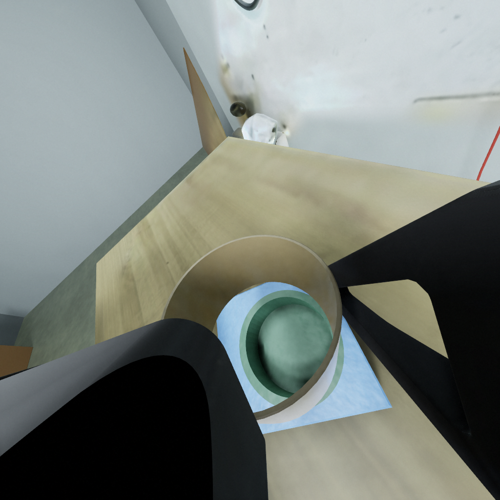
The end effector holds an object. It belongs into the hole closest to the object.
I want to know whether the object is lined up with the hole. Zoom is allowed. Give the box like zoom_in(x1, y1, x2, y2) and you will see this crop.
zoom_in(90, 200, 370, 480)
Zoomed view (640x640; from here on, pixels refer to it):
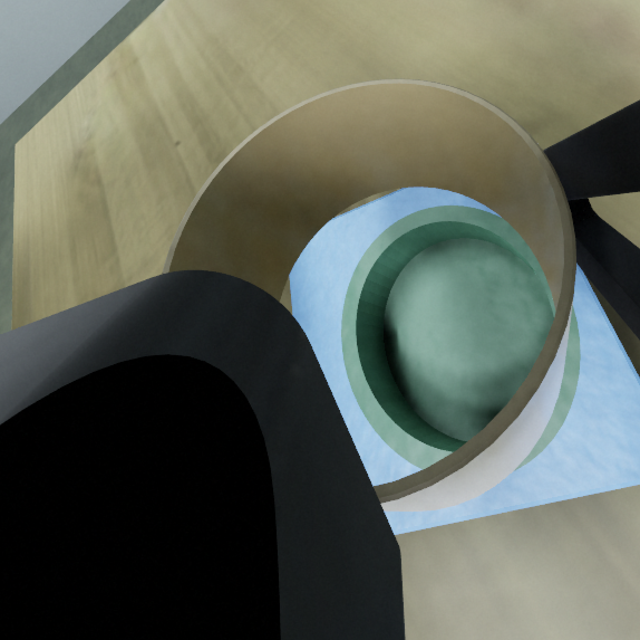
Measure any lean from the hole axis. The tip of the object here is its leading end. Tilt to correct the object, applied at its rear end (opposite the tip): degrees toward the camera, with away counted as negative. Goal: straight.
-4°
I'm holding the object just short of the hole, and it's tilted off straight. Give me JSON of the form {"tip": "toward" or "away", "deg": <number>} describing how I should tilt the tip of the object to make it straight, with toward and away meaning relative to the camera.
{"tip": "toward", "deg": 4}
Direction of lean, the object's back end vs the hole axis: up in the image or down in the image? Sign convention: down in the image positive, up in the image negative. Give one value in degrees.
-13
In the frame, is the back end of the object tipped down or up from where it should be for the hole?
up
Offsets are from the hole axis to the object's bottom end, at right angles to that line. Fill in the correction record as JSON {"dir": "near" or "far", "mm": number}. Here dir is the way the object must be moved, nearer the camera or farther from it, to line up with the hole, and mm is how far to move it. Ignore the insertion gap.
{"dir": "far", "mm": 7.6}
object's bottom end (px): (403, 307)
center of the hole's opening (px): (445, 321)
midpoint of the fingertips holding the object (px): (371, 247)
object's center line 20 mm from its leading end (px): (383, 278)
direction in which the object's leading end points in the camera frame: [0.30, 0.67, 0.68]
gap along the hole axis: 62.6 mm
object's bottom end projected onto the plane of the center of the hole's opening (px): (463, 329)
